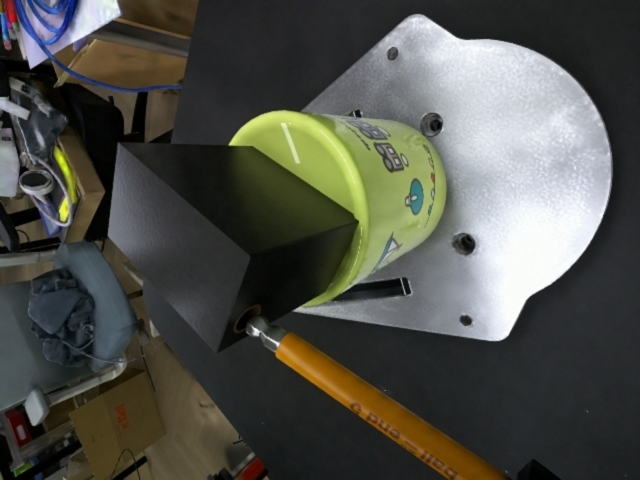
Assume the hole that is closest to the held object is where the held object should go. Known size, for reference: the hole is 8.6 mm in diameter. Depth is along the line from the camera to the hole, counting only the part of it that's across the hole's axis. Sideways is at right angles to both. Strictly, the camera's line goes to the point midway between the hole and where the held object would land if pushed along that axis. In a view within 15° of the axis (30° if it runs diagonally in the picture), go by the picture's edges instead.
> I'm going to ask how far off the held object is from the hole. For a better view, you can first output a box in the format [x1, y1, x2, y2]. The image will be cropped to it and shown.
[200, 280, 340, 420]
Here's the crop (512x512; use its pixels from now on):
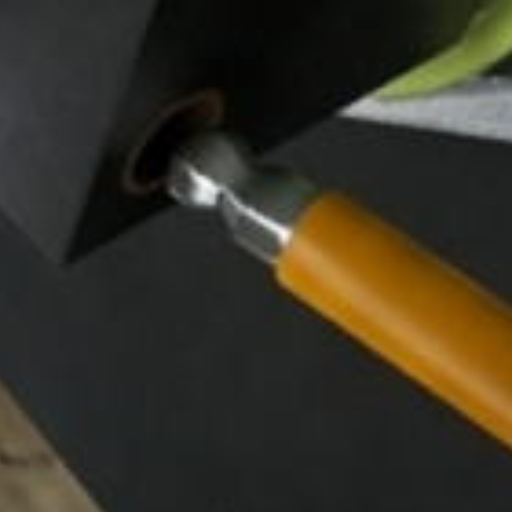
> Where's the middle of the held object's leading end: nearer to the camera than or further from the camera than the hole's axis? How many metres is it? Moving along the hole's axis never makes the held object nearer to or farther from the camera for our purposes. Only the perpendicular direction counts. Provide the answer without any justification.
nearer, 0.0016 m
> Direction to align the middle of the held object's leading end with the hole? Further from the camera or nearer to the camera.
further
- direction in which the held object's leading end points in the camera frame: [-0.83, -0.46, 0.31]
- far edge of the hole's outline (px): [189, 156]
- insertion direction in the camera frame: [-0.74, -0.55, 0.39]
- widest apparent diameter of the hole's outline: 112 px
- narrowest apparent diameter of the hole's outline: 43 px
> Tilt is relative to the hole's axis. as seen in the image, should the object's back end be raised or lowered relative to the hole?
it should be lowered.
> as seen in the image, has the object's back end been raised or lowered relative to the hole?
it's been raised.
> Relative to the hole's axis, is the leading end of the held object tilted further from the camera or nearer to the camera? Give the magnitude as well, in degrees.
nearer, 2°
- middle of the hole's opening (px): [174, 141]
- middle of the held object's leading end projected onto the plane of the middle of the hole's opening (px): [169, 135]
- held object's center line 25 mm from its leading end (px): [457, 337]
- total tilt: 9°
